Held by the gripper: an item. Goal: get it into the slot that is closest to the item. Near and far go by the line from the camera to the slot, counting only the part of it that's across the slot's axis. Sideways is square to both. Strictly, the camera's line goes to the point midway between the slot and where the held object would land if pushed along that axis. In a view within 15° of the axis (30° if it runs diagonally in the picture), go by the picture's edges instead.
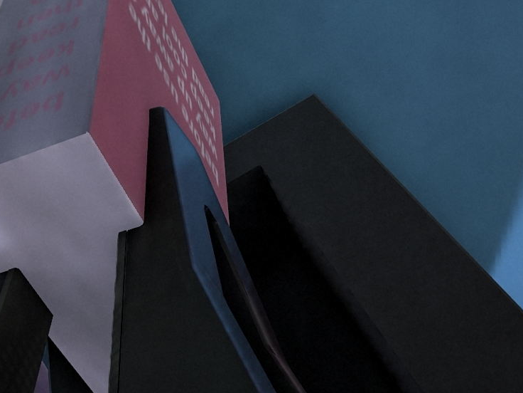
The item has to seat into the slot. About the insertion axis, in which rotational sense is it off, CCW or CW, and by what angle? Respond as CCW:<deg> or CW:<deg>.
CW:17.3

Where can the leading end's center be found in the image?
(178, 232)

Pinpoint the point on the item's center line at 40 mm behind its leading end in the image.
(70, 48)

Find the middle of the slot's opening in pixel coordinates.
(278, 293)

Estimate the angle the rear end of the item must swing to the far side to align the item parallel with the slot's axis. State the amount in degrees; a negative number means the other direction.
-1.2

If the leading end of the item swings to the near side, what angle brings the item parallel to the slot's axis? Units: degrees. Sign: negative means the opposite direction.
-1.2

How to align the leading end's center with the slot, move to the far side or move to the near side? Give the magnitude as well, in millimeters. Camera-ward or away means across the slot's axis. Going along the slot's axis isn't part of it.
far side, 0.4 mm

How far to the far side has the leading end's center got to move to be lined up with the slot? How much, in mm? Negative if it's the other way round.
+0.4

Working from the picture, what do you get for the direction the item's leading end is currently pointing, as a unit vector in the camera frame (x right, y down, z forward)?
[0.37, 0.75, 0.55]

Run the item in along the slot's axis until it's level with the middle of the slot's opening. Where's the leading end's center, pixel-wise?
(234, 322)
